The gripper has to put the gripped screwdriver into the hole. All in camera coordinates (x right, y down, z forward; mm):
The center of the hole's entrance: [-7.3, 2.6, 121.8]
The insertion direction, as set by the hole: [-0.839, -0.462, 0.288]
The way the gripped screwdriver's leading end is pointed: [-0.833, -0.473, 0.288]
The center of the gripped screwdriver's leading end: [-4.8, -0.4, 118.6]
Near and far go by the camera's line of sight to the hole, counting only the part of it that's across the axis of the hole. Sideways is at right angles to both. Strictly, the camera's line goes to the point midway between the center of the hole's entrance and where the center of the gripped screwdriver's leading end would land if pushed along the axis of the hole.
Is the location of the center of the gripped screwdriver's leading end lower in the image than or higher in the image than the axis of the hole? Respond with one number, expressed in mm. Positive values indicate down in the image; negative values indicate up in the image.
-4
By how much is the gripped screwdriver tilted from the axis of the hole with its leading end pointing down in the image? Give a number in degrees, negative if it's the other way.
-1
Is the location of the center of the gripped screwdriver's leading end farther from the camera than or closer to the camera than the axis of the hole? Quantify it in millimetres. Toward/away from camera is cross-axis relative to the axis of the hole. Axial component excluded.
closer, 3 mm
